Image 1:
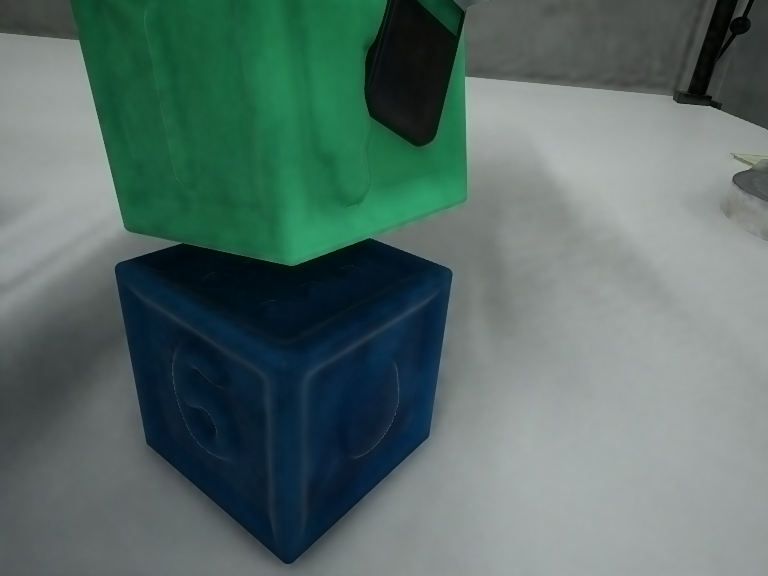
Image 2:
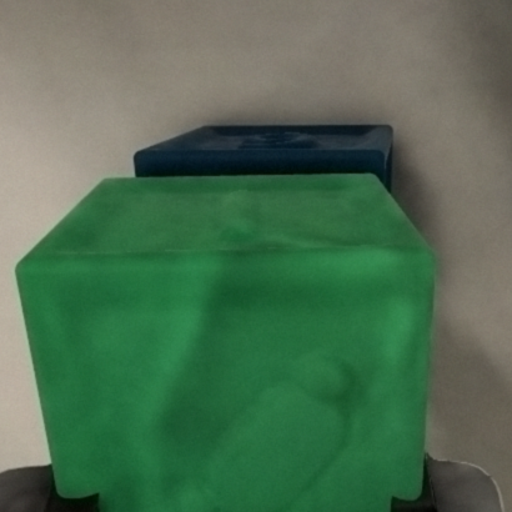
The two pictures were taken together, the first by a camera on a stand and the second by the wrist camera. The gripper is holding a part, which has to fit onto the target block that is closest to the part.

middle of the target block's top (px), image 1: (290, 265)
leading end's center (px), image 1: (300, 217)
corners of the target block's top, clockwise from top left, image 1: (110, 262), (294, 205), (456, 267), (284, 367)
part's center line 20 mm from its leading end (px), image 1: (288, 123)
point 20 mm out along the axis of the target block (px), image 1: (290, 179)
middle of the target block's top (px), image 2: (260, 274)
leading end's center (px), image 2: (247, 300)
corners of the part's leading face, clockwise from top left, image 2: (100, 176), (378, 171), (371, 405), (131, 415)
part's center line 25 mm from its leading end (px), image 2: (244, 351)
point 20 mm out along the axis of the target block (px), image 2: (239, 305)
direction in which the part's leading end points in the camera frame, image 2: [-0.08, -0.40, 0.91]
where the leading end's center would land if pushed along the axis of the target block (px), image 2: (258, 284)
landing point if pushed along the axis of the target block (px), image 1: (300, 262)
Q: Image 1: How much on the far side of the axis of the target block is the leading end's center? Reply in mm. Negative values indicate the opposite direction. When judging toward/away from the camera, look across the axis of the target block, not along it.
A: 1.2
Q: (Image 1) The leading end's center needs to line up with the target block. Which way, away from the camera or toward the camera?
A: toward
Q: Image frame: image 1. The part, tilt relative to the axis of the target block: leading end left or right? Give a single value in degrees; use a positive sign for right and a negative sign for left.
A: 7
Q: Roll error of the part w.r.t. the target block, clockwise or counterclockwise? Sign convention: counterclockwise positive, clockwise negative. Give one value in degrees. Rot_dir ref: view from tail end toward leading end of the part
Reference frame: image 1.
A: -1
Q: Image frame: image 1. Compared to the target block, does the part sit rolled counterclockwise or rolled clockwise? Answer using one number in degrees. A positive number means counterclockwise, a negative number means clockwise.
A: -1
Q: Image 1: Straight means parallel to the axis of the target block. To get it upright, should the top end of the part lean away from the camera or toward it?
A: toward
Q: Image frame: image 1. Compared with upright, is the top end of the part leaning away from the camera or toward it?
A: away
